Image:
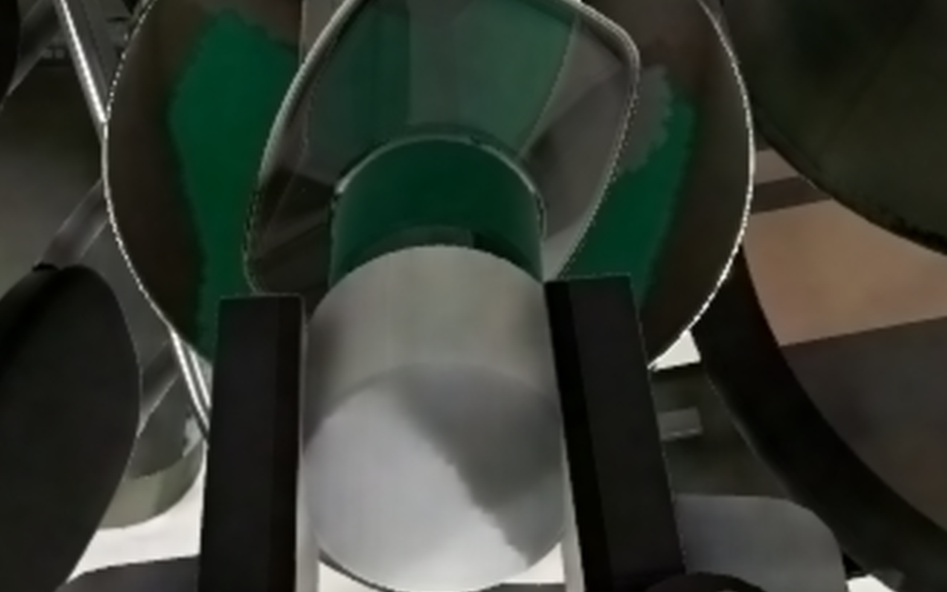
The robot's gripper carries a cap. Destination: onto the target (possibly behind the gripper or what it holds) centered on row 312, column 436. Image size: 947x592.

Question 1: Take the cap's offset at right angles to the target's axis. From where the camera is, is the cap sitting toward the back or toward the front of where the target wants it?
front
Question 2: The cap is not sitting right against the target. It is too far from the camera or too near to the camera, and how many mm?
Too near to the camera, by 3.3 mm.
